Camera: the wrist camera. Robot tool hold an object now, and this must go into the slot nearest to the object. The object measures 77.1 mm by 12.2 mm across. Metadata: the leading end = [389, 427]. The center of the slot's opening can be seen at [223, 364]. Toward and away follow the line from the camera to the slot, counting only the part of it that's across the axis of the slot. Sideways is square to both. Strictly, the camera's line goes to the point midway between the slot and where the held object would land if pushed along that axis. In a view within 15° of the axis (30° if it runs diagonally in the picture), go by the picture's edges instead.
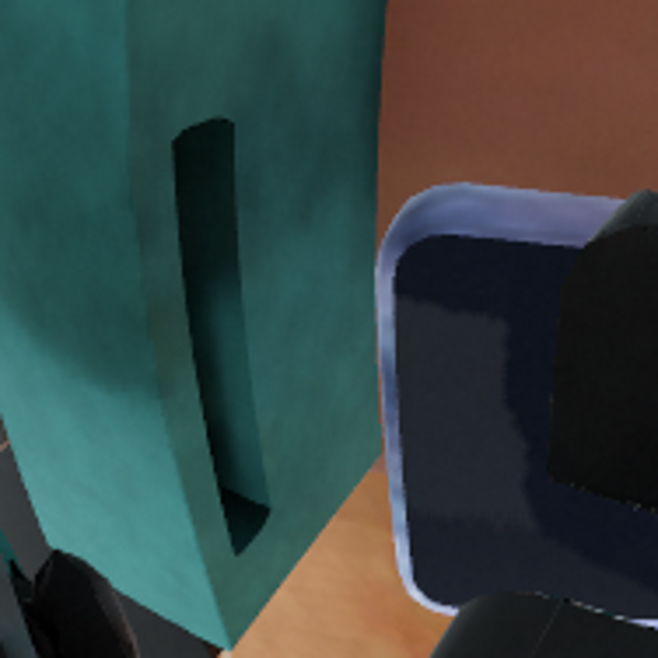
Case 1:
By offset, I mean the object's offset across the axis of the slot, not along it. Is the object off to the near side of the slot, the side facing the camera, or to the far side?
far
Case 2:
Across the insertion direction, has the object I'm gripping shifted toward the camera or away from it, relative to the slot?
It has shifted away from the camera.
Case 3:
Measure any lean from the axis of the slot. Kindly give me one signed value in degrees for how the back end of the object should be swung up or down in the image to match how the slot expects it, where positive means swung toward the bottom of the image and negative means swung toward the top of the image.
+11°
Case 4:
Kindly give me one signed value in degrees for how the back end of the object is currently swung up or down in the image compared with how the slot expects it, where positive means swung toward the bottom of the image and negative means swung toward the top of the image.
-11°
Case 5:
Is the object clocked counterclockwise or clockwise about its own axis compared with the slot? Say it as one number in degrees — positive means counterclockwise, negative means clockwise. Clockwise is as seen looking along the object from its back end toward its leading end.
+2
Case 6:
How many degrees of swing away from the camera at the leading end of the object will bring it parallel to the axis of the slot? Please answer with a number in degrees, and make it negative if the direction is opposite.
+11
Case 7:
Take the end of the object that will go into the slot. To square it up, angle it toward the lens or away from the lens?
Away from the lens
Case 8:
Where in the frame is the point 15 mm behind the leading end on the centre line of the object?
[490, 439]
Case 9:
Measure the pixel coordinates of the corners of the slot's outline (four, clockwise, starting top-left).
[172, 133], [234, 109], [273, 516], [235, 560]
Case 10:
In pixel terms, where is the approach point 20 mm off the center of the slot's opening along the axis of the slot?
[328, 404]
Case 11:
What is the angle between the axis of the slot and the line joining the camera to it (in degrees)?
56°
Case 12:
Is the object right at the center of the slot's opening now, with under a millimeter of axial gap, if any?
no
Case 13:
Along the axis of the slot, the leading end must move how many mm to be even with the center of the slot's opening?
29.2 mm
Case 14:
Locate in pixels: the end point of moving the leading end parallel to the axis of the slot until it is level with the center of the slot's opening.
[232, 369]
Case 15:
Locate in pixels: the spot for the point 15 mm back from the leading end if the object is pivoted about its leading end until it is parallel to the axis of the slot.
[484, 457]
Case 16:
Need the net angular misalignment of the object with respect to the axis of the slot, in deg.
16°
